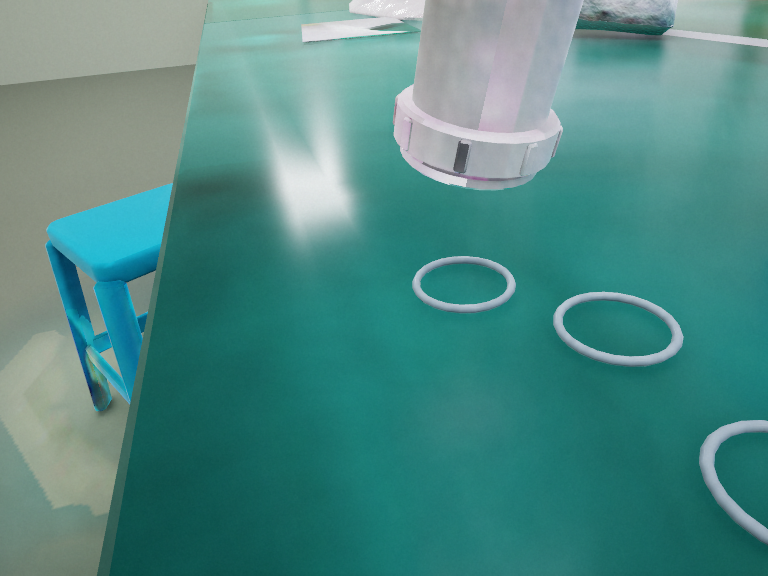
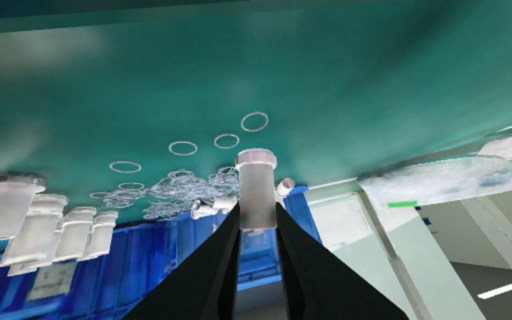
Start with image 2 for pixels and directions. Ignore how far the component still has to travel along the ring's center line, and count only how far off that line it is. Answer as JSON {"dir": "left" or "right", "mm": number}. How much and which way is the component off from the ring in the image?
{"dir": "left", "mm": 5.8}
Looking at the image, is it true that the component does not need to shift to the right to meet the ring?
No
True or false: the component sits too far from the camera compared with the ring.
False
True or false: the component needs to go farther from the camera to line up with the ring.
True
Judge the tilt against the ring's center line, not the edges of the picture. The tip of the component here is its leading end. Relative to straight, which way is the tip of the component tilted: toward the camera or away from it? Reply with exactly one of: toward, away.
toward
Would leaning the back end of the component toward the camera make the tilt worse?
No
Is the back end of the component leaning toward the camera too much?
No
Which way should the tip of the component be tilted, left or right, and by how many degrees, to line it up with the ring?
Left, 11 degrees
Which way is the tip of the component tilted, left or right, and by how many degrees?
Right, 11 degrees
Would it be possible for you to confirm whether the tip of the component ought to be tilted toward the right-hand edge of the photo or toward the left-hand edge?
It ought to be tilted toward the left-hand edge.
